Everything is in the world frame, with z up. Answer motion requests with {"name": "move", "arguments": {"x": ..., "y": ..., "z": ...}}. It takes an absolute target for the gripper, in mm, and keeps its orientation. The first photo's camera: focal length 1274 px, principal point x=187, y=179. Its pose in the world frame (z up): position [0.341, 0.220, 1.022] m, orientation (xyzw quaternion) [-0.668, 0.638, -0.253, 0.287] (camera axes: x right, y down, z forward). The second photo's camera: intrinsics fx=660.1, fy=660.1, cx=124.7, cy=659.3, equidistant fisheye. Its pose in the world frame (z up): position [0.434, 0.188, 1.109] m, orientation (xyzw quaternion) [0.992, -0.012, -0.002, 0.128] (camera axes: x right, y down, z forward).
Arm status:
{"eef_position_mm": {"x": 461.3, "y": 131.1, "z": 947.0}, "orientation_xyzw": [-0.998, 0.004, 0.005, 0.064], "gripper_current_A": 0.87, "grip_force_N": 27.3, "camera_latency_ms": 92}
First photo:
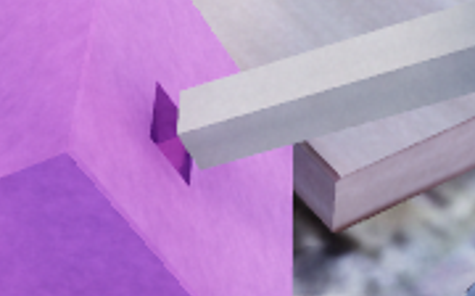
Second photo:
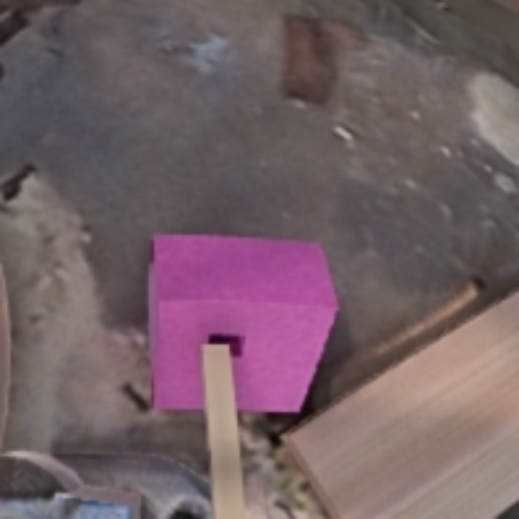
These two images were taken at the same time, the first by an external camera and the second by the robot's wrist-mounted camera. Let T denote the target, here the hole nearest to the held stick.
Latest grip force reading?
27.3 N

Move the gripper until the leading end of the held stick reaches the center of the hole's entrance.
{"name": "move", "arguments": {"x": 465.5, "y": 133.7, "z": 942.5}}
